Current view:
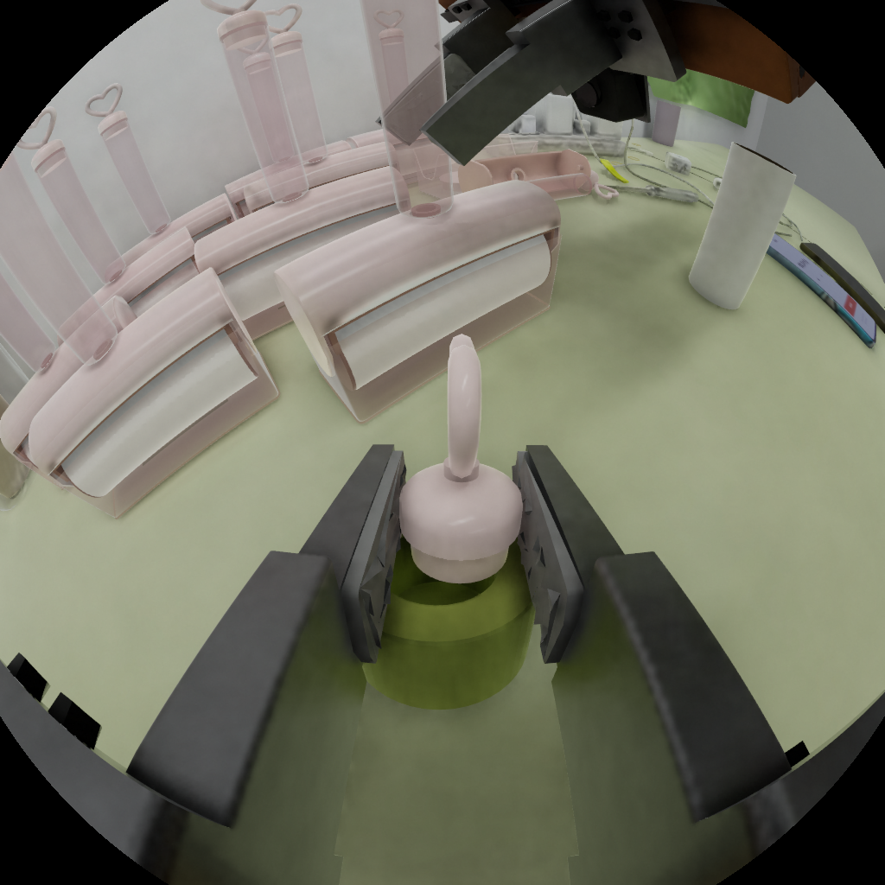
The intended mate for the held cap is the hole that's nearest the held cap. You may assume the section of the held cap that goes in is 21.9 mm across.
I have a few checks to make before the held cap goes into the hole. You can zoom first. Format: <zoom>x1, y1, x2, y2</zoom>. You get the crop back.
<zoom>200, 250, 670, 720</zoom>
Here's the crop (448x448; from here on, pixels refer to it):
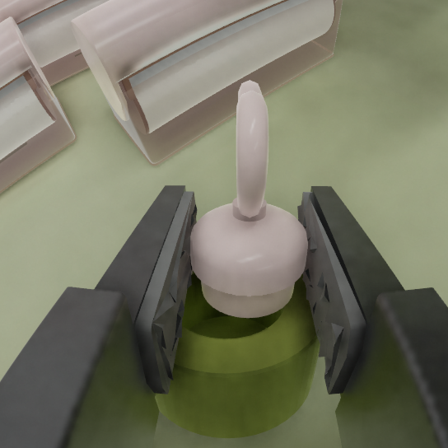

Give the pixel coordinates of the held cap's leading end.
x=247, y=285

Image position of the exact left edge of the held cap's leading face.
x=201, y=285

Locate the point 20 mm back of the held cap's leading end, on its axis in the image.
x=249, y=197

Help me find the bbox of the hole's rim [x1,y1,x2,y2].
[169, 267, 284, 338]

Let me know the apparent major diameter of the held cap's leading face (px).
92

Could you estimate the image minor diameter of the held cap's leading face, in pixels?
58

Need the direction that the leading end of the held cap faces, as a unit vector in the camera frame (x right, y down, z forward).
[0.01, 0.92, 0.39]

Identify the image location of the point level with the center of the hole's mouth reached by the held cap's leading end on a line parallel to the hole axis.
x=247, y=290

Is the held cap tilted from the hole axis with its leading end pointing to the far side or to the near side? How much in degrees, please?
4 degrees to the far side

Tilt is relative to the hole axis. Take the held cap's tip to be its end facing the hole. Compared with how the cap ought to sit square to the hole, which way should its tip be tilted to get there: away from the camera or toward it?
Toward it

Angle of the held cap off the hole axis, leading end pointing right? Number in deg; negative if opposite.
0

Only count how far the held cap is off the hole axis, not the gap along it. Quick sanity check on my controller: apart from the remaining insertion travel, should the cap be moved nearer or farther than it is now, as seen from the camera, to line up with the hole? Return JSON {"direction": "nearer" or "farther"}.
{"direction": "nearer"}

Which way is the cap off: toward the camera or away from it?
Away from the camera, 2.6 mm.
